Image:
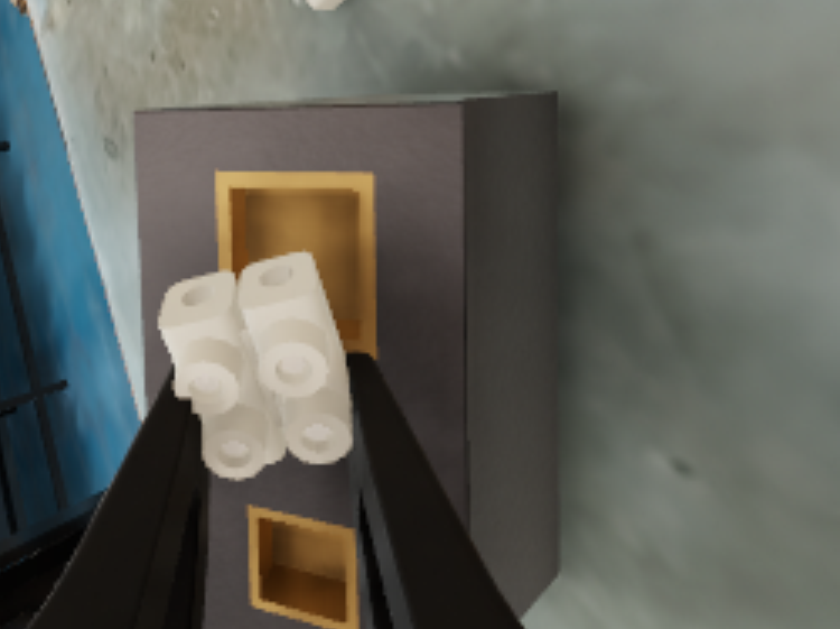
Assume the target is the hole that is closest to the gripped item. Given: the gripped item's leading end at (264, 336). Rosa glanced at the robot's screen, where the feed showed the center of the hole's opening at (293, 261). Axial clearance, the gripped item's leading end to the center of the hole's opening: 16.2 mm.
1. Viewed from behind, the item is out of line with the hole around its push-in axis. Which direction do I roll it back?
Clockwise
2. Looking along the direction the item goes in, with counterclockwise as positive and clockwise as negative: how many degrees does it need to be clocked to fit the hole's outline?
-13.6°
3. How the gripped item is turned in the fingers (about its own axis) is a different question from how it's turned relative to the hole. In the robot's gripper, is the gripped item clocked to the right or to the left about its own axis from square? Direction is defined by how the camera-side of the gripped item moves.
left
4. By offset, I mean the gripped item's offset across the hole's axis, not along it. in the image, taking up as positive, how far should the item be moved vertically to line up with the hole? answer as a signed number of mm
+6 mm
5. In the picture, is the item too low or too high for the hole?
It's too low in the picture.
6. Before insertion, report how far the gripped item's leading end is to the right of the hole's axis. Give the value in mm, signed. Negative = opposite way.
0
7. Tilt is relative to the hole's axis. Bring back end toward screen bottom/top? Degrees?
Toward screen top, 14.1°
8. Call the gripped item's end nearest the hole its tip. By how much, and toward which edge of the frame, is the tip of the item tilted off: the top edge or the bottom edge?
14.1° toward the top edge
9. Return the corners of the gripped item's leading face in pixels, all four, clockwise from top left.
(169, 284), (310, 248), (355, 387), (223, 414)
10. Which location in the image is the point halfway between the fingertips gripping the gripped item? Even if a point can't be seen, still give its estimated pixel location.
(274, 375)
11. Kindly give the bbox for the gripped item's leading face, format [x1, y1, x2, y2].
[169, 248, 355, 414]
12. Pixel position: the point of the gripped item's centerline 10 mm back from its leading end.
(263, 387)
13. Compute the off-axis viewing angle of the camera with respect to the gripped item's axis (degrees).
37.5 degrees
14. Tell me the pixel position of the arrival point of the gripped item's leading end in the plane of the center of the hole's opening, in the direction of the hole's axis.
(291, 298)
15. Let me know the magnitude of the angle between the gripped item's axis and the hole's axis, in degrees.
20.9 degrees
